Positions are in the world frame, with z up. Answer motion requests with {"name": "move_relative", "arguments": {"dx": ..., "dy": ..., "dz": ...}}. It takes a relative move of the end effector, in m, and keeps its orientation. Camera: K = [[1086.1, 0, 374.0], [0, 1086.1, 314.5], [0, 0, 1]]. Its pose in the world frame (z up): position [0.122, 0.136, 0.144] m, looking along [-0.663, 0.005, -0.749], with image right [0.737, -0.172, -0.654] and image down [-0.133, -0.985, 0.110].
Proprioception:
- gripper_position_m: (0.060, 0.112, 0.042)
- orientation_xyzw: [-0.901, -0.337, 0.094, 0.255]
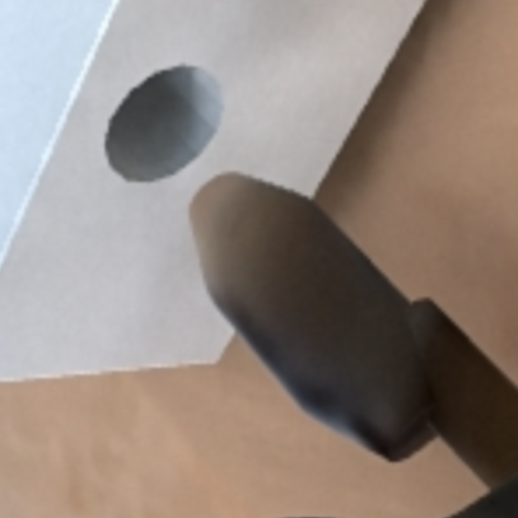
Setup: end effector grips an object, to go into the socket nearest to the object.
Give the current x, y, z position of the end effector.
(0.060, 0.112, 0.042)

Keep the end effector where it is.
{"name": "move_relative", "arguments": {"dx": 0.000, "dy": 0.000, "dz": 0.000}}
